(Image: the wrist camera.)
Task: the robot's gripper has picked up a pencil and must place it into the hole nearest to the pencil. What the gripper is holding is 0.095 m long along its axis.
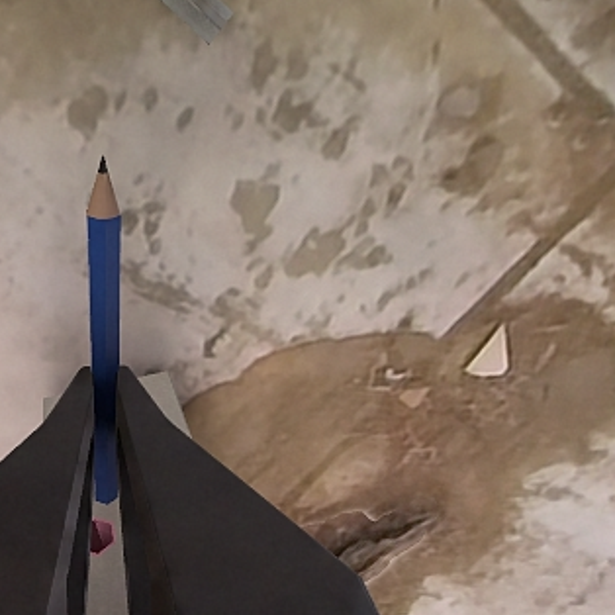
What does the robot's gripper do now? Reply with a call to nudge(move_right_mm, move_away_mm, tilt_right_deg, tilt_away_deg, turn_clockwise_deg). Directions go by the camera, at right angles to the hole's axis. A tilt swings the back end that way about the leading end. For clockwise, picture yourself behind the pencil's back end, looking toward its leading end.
nudge(-6.5, 6.7, -10, 0, 0)
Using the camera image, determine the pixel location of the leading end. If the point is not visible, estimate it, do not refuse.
[105, 493]
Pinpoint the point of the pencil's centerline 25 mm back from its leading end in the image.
[105, 430]
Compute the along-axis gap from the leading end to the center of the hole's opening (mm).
28.6
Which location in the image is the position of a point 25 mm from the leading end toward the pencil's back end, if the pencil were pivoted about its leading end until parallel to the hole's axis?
[89, 435]
